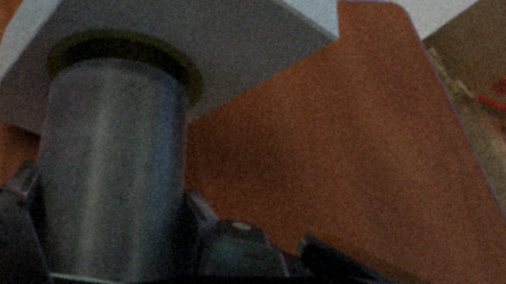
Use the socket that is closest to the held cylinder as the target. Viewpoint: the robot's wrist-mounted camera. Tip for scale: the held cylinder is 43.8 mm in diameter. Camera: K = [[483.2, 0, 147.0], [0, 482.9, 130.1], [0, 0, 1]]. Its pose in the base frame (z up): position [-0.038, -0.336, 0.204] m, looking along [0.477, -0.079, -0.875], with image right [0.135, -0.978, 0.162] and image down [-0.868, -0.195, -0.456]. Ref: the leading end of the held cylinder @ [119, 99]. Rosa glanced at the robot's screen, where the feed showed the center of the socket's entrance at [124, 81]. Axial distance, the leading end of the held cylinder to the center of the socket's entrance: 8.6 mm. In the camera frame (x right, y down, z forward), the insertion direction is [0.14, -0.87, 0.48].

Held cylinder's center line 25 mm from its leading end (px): [111, 170]
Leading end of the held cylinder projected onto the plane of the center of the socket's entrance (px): [124, 77]

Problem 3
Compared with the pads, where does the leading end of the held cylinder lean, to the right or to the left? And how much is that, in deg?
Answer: 1 degree left
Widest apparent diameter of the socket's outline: 135 px
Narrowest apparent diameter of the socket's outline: 75 px

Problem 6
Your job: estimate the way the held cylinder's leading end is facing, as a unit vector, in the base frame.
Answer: [1.00, 0.06, 0.01]

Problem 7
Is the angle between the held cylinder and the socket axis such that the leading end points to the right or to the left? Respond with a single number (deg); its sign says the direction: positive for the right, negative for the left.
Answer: -3

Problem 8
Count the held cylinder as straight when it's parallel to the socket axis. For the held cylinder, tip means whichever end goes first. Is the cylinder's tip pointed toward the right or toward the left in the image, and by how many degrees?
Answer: Toward the left, 3°

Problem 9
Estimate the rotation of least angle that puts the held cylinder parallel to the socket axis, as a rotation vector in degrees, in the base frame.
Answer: [0, 0, -3]
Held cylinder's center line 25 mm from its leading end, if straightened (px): [106, 169]
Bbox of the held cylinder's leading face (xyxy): [51, 57, 188, 131]

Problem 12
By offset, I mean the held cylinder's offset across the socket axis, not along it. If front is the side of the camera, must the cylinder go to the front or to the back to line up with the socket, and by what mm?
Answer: To the back, 2.5 mm.

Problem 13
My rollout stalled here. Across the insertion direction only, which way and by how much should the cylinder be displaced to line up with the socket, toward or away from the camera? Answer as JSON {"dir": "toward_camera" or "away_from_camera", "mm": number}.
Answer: {"dir": "away_from_camera", "mm": 2.5}
